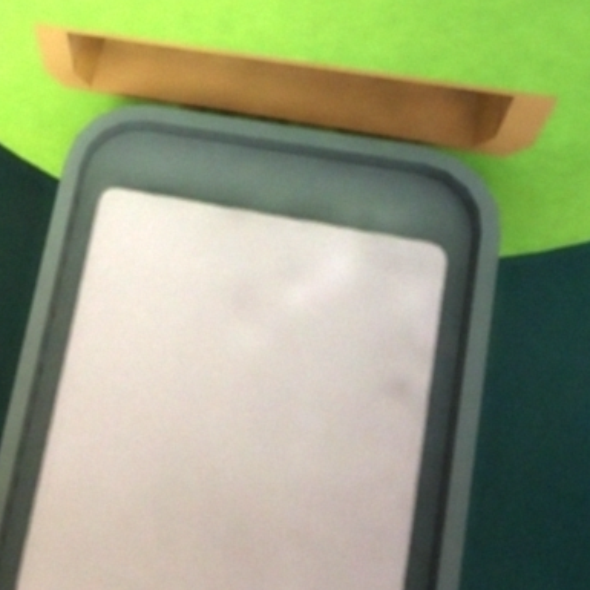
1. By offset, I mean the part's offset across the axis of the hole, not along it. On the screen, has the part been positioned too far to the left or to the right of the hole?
It has been positioned too far to the right.

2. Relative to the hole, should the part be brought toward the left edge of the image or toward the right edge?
It should be brought toward the left edge.

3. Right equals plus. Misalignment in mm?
2.0 mm

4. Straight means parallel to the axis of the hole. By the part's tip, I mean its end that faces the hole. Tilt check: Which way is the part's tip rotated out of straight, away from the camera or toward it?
The tip is rotated 10° toward the camera.

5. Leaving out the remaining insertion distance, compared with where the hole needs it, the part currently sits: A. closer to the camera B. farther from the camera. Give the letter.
B

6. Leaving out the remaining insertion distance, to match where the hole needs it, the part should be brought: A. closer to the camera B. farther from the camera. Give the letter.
A

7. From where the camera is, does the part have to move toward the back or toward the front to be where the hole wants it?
front
